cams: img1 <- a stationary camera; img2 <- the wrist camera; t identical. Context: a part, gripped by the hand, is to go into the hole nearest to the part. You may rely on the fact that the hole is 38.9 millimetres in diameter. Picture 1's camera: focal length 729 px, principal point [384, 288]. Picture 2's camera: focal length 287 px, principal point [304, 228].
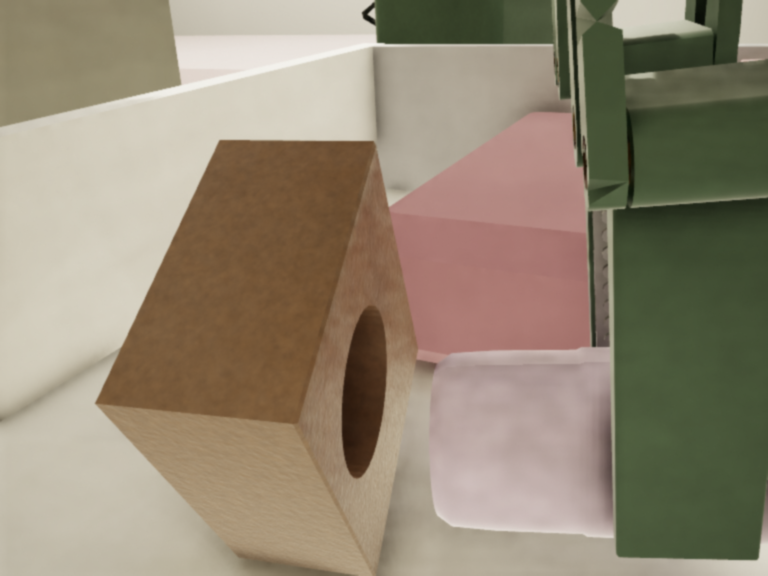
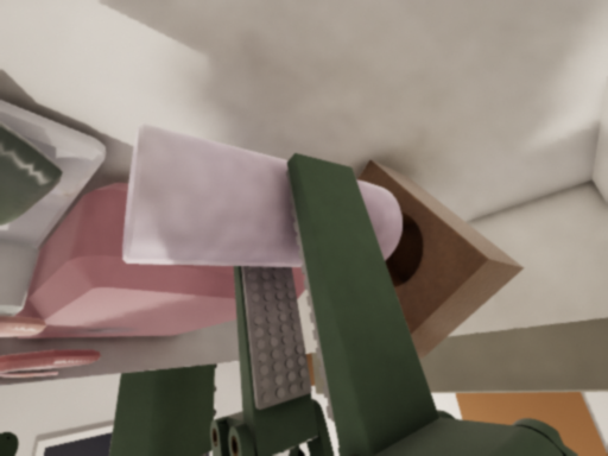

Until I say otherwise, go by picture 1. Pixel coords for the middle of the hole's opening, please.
[366, 390]
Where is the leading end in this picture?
[439, 437]
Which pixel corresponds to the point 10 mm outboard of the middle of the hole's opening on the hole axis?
[409, 394]
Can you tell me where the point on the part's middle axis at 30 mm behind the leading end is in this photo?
[583, 439]
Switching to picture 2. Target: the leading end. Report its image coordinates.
[372, 226]
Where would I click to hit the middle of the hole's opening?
[387, 248]
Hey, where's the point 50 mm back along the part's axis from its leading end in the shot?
[276, 213]
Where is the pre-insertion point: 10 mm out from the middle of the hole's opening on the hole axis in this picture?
[374, 245]
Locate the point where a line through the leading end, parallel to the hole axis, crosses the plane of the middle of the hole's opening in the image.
[396, 232]
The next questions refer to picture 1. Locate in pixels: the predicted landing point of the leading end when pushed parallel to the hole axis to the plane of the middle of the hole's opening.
[359, 429]
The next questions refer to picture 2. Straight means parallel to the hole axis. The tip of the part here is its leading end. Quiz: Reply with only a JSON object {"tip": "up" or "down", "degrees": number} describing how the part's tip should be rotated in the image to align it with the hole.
{"tip": "down", "degrees": 5}
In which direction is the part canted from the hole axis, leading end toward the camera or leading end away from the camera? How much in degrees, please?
toward, 1°
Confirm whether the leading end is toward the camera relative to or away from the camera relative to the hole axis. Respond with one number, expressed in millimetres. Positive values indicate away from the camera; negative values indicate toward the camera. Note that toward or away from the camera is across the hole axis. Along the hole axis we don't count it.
-3.3
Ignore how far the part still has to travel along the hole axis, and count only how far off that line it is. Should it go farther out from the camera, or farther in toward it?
Farther out from the camera, 3.3 mm.
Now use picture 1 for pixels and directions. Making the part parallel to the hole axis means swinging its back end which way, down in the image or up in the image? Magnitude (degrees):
down, 5°
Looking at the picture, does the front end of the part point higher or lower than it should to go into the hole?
lower
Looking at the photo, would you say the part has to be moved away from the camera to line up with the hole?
Yes
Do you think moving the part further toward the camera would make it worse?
Yes
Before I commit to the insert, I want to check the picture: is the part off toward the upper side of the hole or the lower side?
It's off toward the lower side in the picture.
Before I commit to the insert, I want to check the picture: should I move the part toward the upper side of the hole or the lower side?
Move it toward the upper side in the picture.
